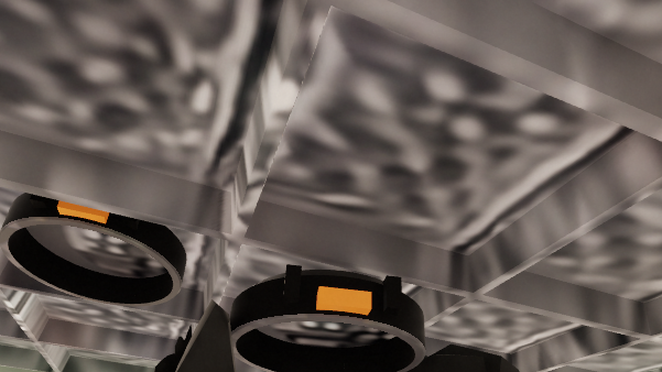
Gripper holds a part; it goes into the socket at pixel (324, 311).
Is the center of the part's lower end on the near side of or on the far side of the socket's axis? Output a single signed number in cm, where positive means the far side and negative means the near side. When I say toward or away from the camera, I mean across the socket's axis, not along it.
-2.80
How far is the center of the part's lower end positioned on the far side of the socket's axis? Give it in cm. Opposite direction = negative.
-2.80
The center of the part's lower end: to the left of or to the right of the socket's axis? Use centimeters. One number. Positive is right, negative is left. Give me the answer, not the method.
0.05
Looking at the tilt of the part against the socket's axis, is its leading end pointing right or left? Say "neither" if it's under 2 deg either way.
neither
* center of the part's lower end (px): (326, 310)
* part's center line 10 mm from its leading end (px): (324, 347)
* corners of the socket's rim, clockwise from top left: (241, 243), (466, 296), (375, 353), (211, 322)
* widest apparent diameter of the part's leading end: 178 px
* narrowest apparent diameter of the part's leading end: 75 px
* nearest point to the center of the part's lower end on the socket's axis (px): (323, 348)
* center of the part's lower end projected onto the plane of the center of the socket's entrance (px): (328, 266)
